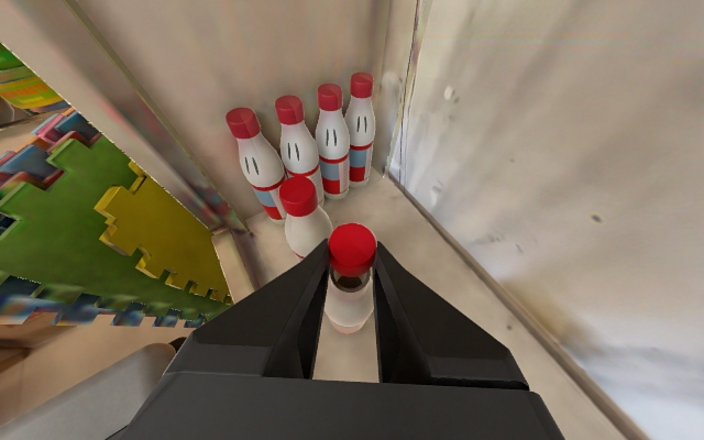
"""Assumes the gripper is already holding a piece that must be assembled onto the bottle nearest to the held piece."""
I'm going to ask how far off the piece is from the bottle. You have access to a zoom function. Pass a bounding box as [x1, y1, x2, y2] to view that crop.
[290, 200, 410, 320]
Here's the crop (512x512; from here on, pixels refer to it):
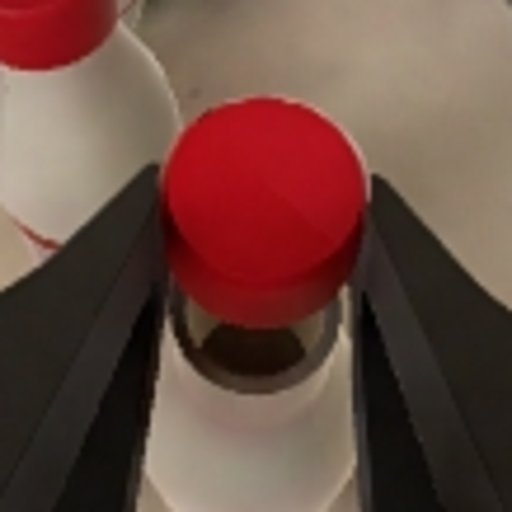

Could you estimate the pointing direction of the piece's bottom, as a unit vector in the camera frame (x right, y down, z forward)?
[-0.03, 0.51, 0.86]

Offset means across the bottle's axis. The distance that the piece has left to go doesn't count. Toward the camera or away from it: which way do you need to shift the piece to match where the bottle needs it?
Toward

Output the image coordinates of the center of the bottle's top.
(255, 306)

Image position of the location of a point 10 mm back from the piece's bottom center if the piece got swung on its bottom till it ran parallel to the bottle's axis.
(264, 197)

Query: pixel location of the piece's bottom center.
(262, 230)

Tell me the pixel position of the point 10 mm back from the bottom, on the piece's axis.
(264, 198)

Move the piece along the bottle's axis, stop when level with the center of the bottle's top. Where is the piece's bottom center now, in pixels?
(261, 235)
